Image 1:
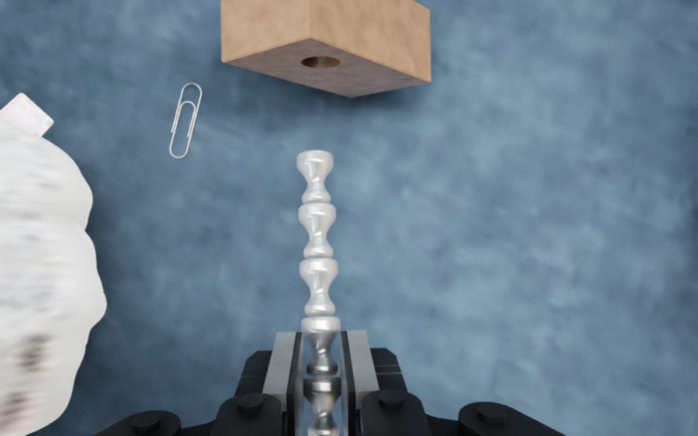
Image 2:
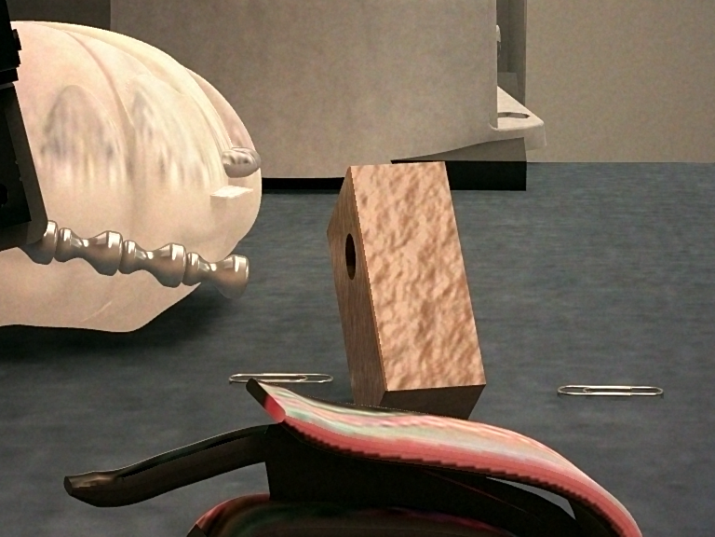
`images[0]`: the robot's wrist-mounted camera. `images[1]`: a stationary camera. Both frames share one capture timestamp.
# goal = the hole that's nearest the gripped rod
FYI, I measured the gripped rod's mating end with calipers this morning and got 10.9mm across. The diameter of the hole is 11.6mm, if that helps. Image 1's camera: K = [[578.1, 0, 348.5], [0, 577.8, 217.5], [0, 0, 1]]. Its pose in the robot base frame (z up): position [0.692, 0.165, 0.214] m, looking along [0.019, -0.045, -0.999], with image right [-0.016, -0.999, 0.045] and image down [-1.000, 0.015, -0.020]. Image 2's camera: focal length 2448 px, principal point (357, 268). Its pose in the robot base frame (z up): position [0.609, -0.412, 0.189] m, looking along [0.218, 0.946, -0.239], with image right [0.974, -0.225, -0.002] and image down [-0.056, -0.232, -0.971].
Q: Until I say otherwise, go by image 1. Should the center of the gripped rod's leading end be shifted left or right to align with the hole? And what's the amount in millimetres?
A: 2.1 mm right
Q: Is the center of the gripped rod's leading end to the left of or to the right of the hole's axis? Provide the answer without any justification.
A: left
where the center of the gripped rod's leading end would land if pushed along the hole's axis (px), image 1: (313, 66)
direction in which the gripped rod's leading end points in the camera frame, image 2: [0.94, 0.17, 0.29]
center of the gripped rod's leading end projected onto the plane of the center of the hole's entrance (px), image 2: (348, 272)
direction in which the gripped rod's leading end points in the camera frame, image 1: [-0.04, -0.97, 0.25]
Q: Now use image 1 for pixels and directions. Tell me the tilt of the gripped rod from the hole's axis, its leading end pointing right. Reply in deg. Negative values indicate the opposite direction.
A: -1
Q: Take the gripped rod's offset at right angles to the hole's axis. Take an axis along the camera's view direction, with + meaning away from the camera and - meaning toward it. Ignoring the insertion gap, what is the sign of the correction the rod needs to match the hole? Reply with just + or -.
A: -
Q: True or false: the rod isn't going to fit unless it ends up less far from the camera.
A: True
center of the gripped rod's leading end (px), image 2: (243, 278)
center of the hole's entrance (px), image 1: (320, 62)
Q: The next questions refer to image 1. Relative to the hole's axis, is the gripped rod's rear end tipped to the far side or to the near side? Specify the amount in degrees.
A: 14° to the near side
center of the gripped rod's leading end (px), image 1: (314, 155)
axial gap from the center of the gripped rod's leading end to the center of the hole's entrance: 26.6 mm
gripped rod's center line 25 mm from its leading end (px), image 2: (146, 261)
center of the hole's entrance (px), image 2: (350, 256)
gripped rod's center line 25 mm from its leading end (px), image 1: (317, 236)
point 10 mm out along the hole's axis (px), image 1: (321, 96)
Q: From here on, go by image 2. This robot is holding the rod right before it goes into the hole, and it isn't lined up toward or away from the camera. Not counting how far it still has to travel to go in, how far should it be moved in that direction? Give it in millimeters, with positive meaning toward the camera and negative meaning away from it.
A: +3.2 mm
